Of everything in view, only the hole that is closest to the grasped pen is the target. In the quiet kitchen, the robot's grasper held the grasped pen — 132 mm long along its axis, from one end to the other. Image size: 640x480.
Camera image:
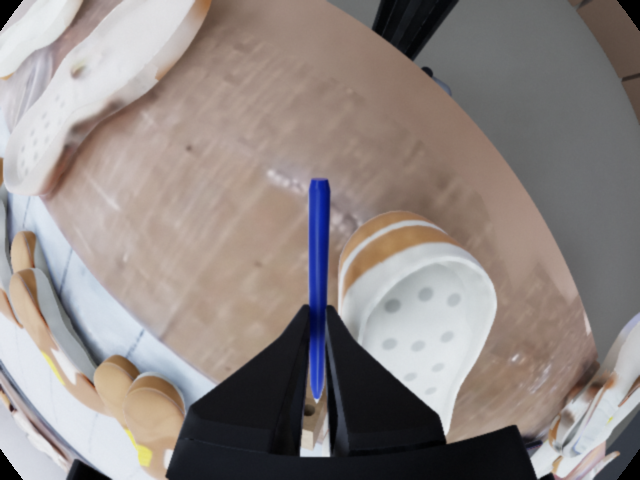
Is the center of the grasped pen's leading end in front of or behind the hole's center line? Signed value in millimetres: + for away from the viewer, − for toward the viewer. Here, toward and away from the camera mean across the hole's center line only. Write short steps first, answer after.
Leading end at (316, 402), hole at (307, 410)
Gap along the axis ≈ 17.5 mm
Pushed straight in, it lands at (316, 414)
Its miss has a component of 4.8 px toward the viewer
Scale that way ≈ 1.22 px/mm
Offset = 4.8 / 1.22 = 3.9 mm
=> -3.9
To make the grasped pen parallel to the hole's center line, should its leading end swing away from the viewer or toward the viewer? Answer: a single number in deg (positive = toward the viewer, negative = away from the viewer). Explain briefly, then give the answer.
If it were straight, the grasped pen would be seen about 31° from end-on
It's seen about 32° from end-on
Its tail end leans 32 - 31 = 1° away from the viewer, so its leading end points toward the viewer
=> -1
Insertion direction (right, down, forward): [-0.02, 0.91, 0.41]
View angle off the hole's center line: 29 degrees
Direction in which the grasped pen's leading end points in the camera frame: [-0.01, 0.92, 0.39]
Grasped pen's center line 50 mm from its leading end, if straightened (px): (318, 351)
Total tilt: 1 degree
